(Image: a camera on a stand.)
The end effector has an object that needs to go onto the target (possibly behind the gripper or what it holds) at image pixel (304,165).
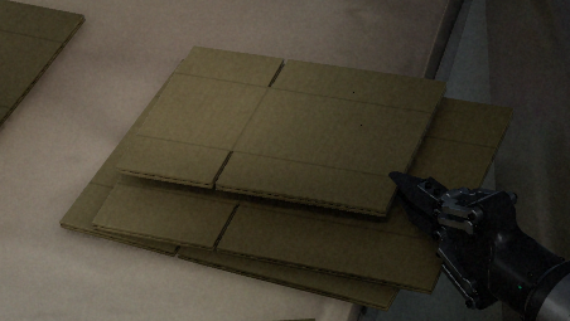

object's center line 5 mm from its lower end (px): (284, 125)
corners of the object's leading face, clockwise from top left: (193, 51), (447, 89), (386, 218), (115, 173)
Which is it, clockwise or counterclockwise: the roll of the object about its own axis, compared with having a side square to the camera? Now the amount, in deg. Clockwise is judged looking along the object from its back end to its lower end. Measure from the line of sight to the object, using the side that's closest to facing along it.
18° clockwise
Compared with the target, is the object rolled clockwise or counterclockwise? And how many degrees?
3° counterclockwise
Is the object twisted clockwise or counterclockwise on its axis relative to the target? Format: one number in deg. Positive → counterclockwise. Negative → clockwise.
3
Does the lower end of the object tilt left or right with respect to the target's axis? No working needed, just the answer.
left
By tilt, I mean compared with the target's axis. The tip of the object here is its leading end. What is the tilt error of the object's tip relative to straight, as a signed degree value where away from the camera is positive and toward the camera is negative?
-5°
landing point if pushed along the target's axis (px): (287, 155)
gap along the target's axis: 25 mm
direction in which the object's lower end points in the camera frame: [0.04, 0.83, 0.55]
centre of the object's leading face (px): (284, 130)
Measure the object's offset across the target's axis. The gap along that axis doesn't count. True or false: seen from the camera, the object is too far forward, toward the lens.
False
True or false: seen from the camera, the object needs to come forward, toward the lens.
True
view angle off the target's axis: 50°
